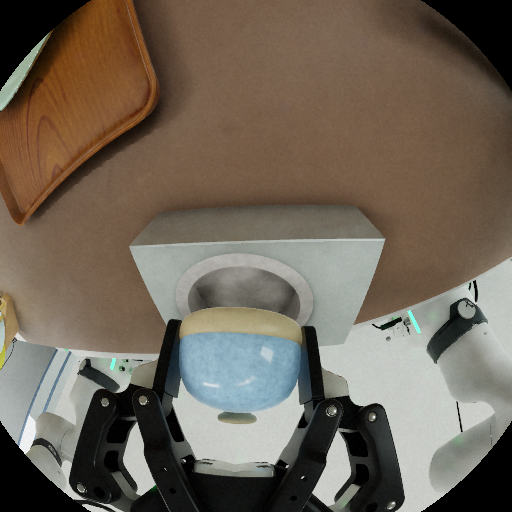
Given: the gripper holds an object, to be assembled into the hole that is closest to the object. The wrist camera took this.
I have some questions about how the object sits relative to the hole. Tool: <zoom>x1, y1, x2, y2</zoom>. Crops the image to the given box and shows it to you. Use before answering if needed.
<zoom>130, 230, 350, 450</zoom>
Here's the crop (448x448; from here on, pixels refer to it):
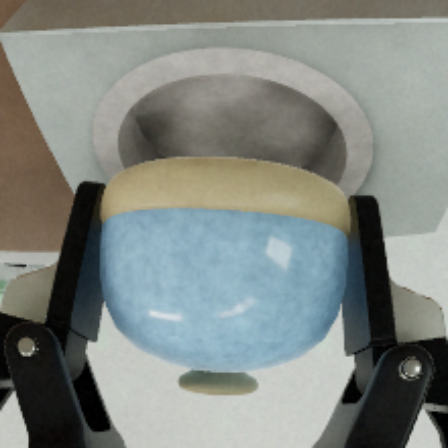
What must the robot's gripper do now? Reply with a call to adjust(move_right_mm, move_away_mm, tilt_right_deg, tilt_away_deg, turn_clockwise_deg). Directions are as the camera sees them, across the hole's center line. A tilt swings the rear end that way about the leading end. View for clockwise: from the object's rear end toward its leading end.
adjust(0.4, -0.2, -2, -17, 0)
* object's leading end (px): (226, 200)
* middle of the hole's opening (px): (231, 164)
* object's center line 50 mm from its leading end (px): (218, 387)
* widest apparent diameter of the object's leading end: 234 px
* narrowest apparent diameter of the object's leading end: 74 px
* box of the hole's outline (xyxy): [117, 73, 346, 225]
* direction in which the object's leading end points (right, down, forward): [0.02, -0.79, 0.61]
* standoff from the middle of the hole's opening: 12.5 mm
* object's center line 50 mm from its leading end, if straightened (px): (211, 386)
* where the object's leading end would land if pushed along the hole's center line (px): (229, 165)
